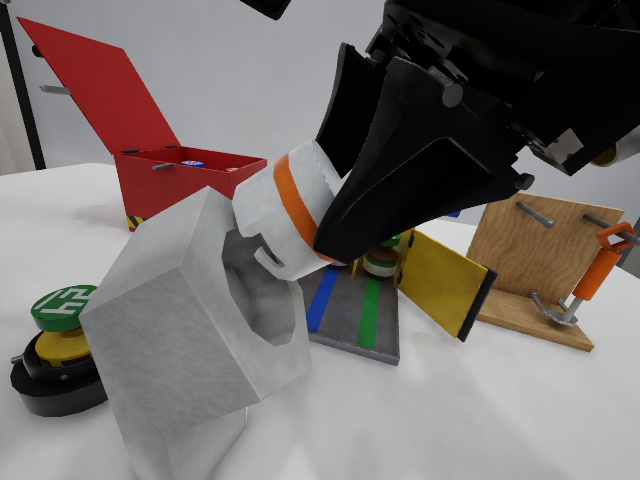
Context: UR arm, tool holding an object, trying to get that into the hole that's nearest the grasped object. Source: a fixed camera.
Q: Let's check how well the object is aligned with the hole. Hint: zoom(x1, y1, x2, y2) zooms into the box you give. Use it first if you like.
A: zoom(110, 60, 480, 430)
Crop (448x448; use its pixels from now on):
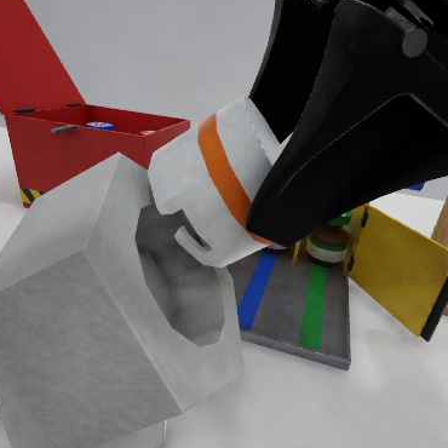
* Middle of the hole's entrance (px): [187, 269]
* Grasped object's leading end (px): [194, 208]
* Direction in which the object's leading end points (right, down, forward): [-0.86, 0.44, 0.27]
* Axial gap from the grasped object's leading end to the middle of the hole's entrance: 7.5 mm
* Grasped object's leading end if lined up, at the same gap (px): [202, 262]
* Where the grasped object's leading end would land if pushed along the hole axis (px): [181, 214]
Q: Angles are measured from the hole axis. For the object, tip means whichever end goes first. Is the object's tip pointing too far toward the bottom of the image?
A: Yes
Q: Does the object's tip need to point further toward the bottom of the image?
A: No
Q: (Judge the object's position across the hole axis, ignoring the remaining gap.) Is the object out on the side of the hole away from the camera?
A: Yes
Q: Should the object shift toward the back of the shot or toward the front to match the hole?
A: Toward the front
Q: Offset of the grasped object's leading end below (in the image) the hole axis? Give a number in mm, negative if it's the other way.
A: -23.9
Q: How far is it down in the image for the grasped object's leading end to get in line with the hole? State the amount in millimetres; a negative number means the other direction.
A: 23.9
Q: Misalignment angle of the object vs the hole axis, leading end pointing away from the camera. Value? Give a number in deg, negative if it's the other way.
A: 6
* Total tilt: 6°
